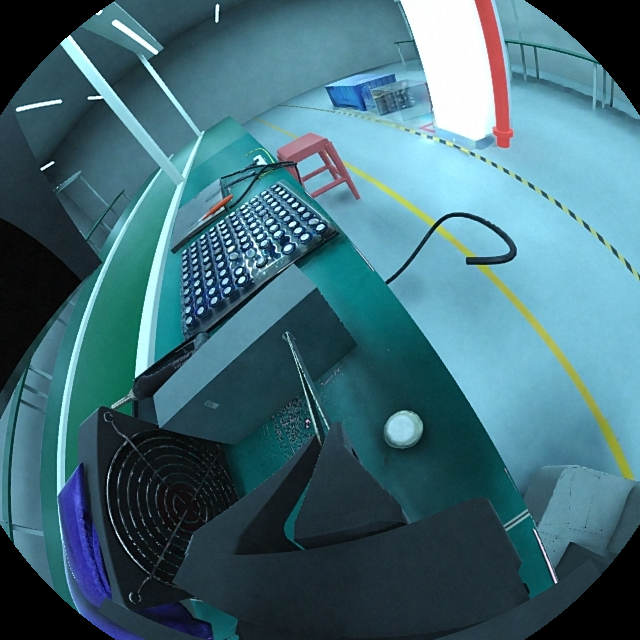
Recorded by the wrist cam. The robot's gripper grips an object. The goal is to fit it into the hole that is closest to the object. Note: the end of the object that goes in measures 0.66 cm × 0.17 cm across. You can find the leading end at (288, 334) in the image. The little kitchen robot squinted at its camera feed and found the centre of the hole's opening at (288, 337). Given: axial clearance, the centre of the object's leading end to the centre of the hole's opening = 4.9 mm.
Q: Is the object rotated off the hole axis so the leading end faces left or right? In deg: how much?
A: Right, 13°

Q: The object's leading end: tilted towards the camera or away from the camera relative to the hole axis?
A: Towards

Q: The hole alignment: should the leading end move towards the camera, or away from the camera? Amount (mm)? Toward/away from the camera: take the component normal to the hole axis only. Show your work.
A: Leading end at (288, 334), hole at (288, 337)
Gap along the axis ≈ 4.9 mm
Pushed straight in, it lands at (284, 328)
Its miss has a component of 9.5 px towards the camera
Scale that way ≈ 1.13 px/mm
Offset = 9.5 / 1.13 = 8.4 mm
So: Away, 8.4 mm
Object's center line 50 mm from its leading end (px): (321, 419)
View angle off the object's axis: 62°
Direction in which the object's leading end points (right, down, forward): [-0.36, -0.80, 0.47]
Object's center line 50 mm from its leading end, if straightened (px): (339, 403)
